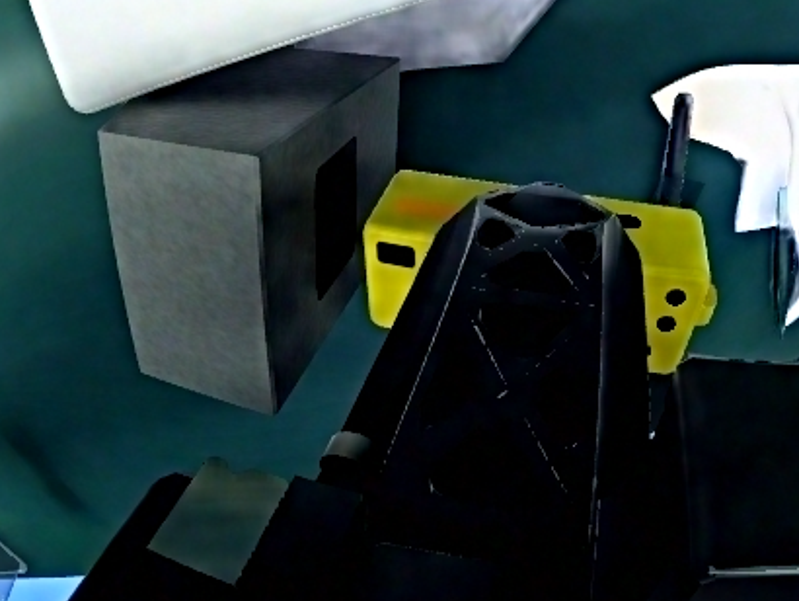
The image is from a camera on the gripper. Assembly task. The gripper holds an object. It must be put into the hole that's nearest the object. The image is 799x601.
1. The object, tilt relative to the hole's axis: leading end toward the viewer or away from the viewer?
Away
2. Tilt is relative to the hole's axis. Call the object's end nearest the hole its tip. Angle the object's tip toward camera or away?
toward
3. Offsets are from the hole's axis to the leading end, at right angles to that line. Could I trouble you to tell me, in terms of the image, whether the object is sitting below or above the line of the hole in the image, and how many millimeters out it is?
Below, 4.4 mm
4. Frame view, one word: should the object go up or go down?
up
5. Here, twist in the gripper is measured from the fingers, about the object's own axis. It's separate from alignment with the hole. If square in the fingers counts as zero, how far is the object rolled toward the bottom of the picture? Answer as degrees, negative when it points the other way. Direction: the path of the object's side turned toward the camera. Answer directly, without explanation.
+7
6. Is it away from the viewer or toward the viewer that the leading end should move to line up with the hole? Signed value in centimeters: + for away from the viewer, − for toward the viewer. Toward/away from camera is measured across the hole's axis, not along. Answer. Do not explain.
+0.07
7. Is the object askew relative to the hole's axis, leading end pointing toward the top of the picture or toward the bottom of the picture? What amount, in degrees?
1 degree up
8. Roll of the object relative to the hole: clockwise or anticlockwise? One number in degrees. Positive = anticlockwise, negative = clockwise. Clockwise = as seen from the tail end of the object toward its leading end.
+11
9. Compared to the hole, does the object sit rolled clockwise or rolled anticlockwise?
Anticlockwise
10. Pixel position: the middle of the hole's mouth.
(337, 216)
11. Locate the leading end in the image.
(381, 246)
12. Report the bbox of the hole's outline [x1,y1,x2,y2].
[314, 133, 357, 305]
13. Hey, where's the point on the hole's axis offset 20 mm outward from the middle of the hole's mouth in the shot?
(433, 232)
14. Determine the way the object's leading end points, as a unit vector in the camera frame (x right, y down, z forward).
[-0.96, -0.13, 0.25]
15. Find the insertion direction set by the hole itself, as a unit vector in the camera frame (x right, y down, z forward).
[-0.97, -0.13, 0.21]
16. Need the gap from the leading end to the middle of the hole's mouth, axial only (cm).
1.03
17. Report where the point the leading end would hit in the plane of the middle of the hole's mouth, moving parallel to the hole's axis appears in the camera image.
(332, 237)
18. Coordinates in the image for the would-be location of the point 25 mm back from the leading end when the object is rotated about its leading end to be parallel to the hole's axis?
(507, 267)
